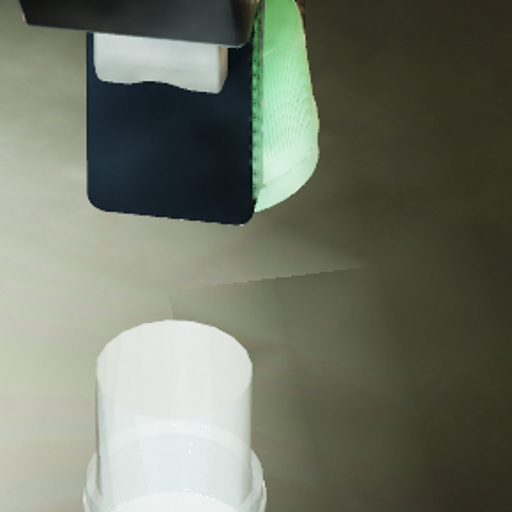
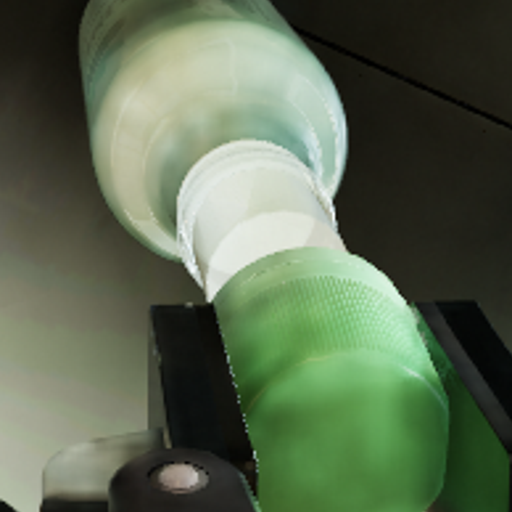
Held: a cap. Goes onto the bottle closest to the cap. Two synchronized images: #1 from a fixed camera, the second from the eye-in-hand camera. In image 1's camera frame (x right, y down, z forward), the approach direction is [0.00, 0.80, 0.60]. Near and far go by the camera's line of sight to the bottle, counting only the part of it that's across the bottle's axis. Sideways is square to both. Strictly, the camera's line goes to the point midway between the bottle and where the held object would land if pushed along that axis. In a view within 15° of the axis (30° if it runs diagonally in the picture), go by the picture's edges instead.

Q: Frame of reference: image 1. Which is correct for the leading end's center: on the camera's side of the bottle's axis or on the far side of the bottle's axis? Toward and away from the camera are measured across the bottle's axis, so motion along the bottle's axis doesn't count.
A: far side

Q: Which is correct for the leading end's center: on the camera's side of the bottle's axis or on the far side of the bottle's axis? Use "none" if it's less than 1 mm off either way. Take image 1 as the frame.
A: far side

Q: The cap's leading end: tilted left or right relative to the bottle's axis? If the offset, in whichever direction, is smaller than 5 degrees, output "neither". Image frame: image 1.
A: right

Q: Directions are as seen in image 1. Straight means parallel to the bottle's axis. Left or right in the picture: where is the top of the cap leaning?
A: Left

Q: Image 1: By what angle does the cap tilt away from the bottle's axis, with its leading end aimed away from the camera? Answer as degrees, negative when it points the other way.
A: -1

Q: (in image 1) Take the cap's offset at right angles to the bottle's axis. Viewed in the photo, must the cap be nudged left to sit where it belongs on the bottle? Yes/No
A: Yes

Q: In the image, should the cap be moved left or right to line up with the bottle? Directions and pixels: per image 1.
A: Left

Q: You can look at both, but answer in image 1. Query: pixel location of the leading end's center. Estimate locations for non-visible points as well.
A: [222, 162]

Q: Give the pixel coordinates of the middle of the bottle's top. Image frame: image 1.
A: [174, 368]

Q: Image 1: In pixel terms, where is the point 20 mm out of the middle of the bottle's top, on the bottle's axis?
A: [174, 250]

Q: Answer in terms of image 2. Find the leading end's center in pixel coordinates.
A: [303, 341]

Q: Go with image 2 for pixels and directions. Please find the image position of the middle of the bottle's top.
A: [279, 282]

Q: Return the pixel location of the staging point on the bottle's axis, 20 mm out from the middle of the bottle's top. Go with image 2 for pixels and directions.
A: [304, 340]

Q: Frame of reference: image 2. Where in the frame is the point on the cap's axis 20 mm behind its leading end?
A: [335, 442]

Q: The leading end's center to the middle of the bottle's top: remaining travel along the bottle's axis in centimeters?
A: 3.33 cm

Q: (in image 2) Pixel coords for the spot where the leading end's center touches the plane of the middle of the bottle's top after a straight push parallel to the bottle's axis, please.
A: [261, 242]

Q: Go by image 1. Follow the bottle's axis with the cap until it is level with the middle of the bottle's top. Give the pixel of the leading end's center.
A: [221, 361]
